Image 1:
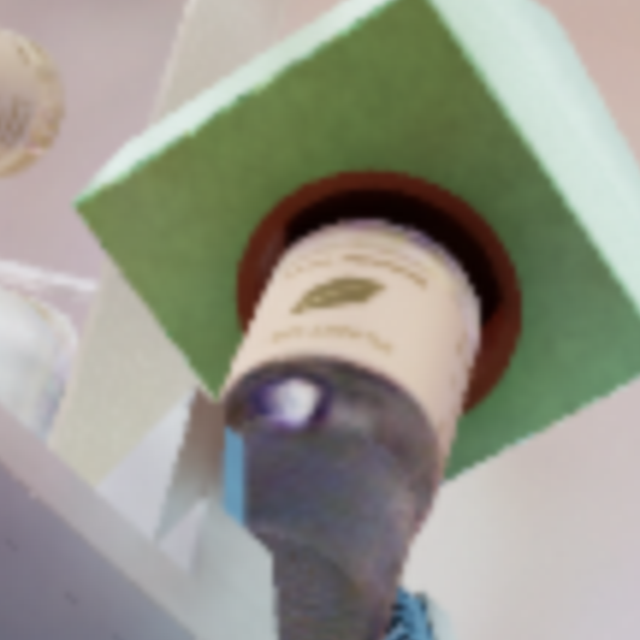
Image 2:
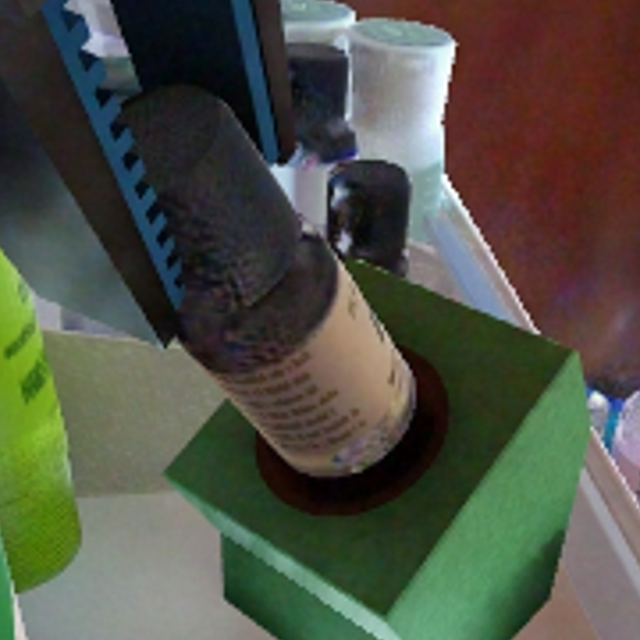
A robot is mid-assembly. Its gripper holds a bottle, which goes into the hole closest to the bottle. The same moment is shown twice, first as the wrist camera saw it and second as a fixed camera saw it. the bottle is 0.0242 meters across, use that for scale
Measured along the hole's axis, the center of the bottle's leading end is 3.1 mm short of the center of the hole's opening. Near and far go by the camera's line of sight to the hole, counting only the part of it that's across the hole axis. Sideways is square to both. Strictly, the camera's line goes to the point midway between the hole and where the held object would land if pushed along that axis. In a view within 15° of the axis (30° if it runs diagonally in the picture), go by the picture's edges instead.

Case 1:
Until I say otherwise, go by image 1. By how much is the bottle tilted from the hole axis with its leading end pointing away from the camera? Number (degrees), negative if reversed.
-4
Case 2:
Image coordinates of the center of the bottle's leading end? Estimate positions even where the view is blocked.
(374, 313)
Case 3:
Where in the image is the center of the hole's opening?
(377, 306)
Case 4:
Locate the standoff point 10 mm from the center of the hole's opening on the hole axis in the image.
(363, 342)
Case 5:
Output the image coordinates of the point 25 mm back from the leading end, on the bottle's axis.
(334, 426)
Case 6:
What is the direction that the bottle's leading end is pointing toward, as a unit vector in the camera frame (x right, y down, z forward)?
[0.20, -0.36, 0.91]
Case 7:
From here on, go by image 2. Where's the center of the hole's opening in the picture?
(350, 423)
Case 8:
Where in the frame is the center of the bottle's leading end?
(347, 413)
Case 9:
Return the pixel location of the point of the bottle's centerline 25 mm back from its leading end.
(277, 322)
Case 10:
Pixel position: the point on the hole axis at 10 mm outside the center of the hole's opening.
(329, 390)
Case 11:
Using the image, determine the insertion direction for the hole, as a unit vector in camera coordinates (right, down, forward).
[0.23, 0.53, 0.82]
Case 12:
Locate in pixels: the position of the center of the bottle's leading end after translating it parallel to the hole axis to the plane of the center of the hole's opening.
(353, 423)
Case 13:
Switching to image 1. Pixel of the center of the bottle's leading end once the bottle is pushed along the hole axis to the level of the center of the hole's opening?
(378, 302)
